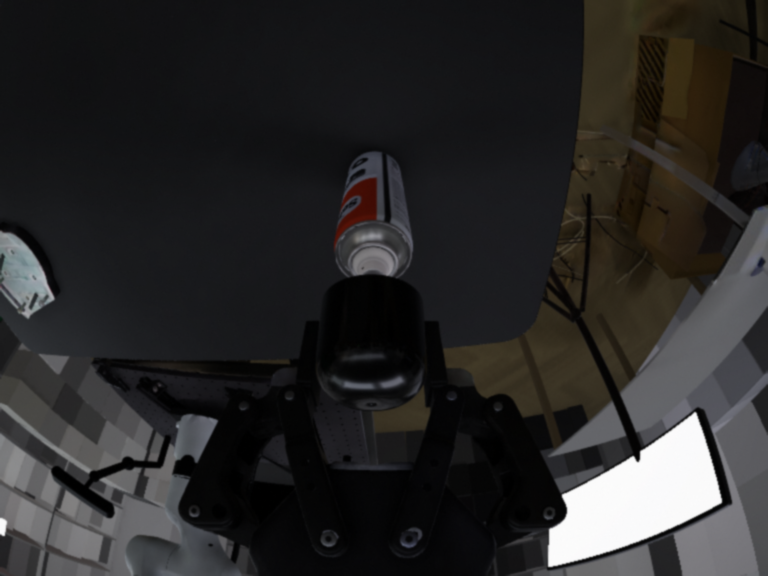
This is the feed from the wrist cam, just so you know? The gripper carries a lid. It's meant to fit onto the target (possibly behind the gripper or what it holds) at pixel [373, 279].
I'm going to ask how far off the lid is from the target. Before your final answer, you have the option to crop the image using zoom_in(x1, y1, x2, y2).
zoom_in(280, 230, 470, 420)
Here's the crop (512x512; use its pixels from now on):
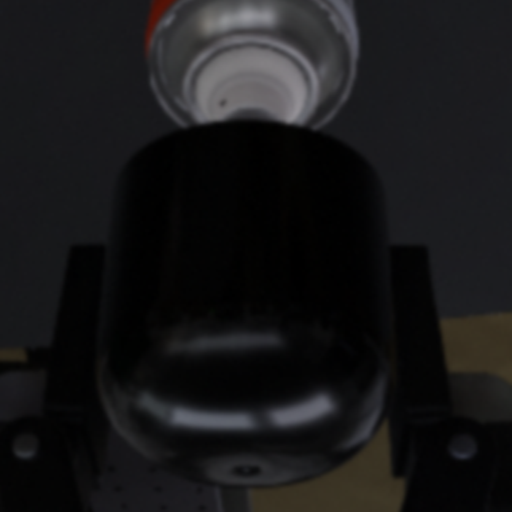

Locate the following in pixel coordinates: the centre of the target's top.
(250, 133)

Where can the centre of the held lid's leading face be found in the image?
(248, 208)

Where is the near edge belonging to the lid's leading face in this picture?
(249, 118)

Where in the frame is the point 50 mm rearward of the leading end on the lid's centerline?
(245, 456)

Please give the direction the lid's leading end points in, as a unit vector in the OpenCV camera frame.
[-0.01, -0.78, 0.62]

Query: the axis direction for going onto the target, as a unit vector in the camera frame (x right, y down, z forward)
[-0.02, -0.65, 0.76]

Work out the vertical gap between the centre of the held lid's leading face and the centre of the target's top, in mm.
27 mm

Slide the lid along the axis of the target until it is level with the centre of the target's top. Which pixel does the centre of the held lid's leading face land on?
(249, 120)

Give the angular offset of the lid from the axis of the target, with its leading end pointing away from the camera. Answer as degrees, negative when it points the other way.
-11

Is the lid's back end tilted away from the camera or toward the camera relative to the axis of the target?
Away

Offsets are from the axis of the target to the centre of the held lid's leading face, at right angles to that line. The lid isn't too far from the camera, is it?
No, it isn't.

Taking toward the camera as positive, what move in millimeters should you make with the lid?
-4 mm
